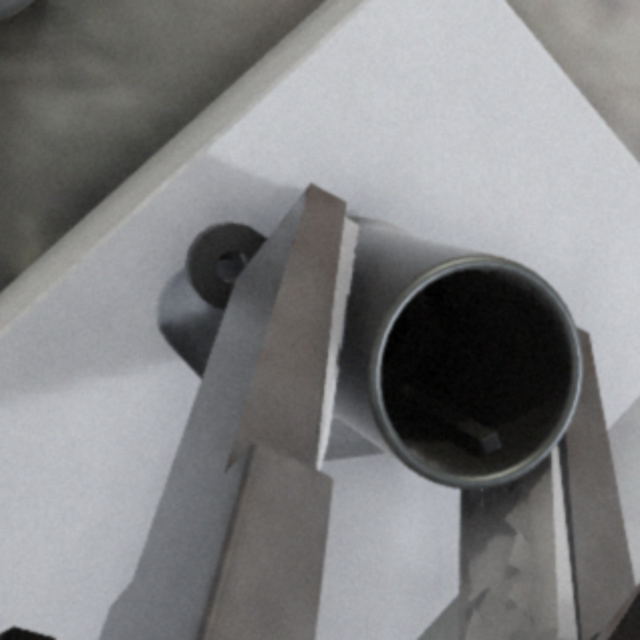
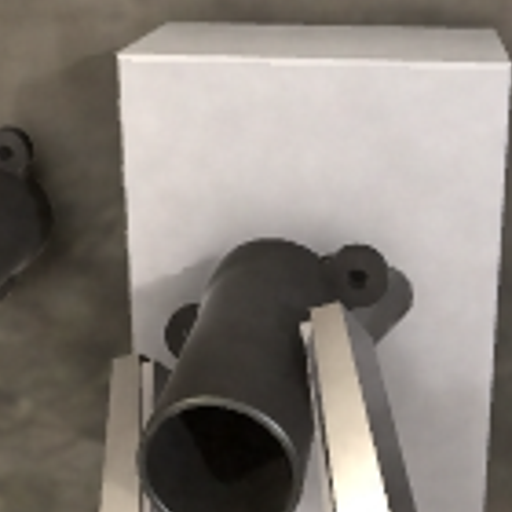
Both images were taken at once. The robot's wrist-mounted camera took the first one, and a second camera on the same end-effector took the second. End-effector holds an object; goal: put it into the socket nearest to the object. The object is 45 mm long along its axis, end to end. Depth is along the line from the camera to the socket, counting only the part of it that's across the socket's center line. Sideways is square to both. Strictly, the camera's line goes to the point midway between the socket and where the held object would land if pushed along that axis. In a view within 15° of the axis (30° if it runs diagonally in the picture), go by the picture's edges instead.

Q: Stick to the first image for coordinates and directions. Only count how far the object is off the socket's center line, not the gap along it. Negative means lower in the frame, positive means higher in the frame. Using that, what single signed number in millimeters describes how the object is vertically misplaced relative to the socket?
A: +5.6 mm

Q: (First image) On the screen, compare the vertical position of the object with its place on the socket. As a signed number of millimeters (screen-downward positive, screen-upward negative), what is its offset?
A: -5.6 mm

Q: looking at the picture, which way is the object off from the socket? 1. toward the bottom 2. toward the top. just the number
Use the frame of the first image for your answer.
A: 2
